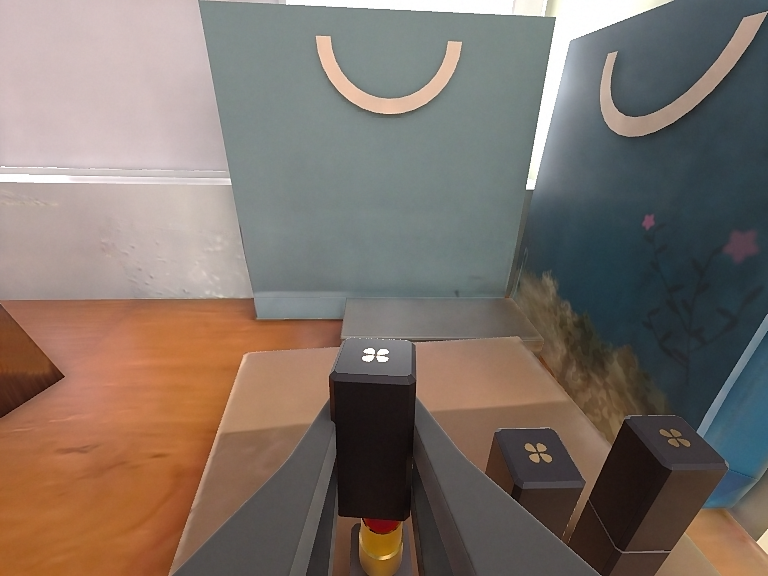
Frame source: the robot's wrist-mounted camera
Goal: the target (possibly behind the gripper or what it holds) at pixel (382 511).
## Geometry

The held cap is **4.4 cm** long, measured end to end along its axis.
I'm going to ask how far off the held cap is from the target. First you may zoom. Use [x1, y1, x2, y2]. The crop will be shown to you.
[290, 330, 510, 550]
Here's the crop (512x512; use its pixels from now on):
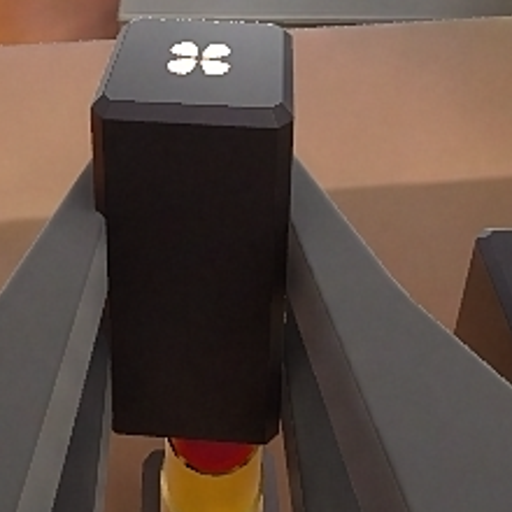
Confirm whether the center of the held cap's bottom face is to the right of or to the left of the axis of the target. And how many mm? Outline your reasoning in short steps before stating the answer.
Bottom at (198, 362), target at (214, 423)
Gap along the axis ≈ 12.0 mm
Pushed straight on, it lands at (197, 420)
Its miss has a component of 17.6 px to the left
Scale that way ≈ 7.47 px/mm
Offset = 17.6 / 7.47 = 2.4 mm
Final answer: 2.4 mm left
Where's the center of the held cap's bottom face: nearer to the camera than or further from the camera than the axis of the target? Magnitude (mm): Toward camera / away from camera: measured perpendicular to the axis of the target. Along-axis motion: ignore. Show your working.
Bottom at (198, 362), target at (214, 423)
Gap along the axis ≈ 12.0 mm
Pushed straight on, it lands at (197, 420)
Its miss has a component of 2.1 px further from the camera
Scale that way ≈ 7.61 px/mm
Offset = 2.1 / 7.61 = 0.3 mm
Final answer: 0.3 mm further
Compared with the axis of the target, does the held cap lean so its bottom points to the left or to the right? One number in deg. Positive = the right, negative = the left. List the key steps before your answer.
Bottom at (198, 362)
30 mm back along its center line: (199, 164)
If it were straight, that would be at (202, 188)
The difference has a component of 4.4 px to the left
At about 8.83 px/mm, that's 4.4 / 8.83 = 0.5 mm
Its upper end leans asin(0.5 / 30) = 1° that way, so its bottom points to the right
Final answer: 1
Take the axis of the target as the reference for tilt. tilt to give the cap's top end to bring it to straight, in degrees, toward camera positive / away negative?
+7°
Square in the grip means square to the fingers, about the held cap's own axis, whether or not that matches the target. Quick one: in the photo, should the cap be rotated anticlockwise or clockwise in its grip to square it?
It should be rotated anticlockwise in its grip.
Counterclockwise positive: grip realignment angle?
+7°
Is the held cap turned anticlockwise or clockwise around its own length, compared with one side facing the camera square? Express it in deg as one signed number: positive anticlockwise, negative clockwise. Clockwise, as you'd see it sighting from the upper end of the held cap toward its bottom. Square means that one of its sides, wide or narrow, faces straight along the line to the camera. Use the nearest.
-5
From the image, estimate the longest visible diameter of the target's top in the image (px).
101
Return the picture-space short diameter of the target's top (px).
96
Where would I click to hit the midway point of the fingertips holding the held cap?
(193, 188)
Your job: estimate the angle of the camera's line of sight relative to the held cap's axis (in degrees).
42
